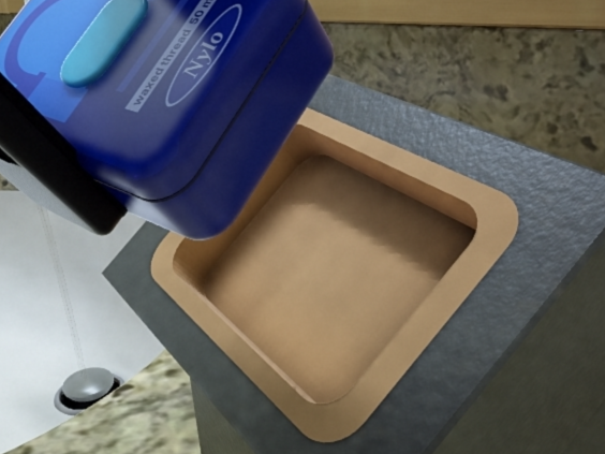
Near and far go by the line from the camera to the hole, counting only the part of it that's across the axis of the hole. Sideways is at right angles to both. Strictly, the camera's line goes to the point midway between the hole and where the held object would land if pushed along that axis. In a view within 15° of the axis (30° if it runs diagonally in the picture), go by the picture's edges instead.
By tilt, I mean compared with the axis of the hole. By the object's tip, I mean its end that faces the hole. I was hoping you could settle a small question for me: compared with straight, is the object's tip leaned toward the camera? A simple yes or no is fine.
No

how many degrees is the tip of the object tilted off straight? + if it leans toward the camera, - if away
-8°

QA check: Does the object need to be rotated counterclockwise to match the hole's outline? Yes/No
No

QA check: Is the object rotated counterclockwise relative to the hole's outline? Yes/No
Yes

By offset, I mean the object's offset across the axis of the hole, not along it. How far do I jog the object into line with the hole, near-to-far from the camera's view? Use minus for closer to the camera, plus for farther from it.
-7 mm

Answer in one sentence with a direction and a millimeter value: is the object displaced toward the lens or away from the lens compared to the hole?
It is displaced 7 mm away from the lens.
